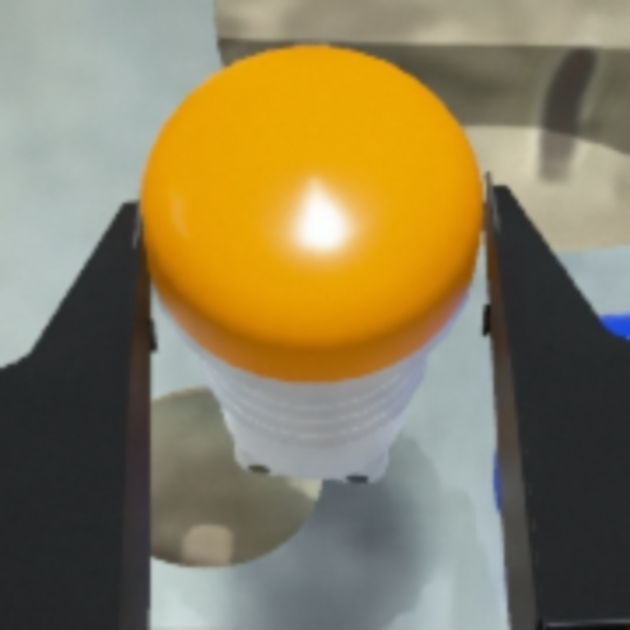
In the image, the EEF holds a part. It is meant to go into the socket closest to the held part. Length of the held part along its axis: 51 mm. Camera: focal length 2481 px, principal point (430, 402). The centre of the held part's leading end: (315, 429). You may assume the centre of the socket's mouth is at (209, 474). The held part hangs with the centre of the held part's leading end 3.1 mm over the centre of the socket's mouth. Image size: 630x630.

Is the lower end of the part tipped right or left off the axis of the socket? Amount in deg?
0 deg

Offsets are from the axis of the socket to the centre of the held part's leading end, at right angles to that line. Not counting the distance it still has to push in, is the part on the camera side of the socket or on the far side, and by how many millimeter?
On the far side, 2.5 mm.

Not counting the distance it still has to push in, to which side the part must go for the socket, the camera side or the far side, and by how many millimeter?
To the camera side, 2.5 mm.

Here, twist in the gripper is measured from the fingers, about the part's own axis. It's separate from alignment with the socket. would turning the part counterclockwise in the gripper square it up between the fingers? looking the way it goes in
yes

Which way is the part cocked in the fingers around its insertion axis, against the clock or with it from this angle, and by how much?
With the clock, 8°

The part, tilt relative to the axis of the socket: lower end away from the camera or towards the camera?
away

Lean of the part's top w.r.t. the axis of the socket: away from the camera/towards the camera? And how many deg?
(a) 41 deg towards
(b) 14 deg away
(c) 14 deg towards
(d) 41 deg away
c

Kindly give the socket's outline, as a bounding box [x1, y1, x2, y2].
[98, 386, 321, 568]

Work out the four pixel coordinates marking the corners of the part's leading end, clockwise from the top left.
(251, 368), (392, 382), (381, 491), (236, 476)

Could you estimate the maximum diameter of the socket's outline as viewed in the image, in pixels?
224 px

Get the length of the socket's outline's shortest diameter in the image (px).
181 px

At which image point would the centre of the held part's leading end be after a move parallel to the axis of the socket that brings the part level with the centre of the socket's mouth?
(316, 448)
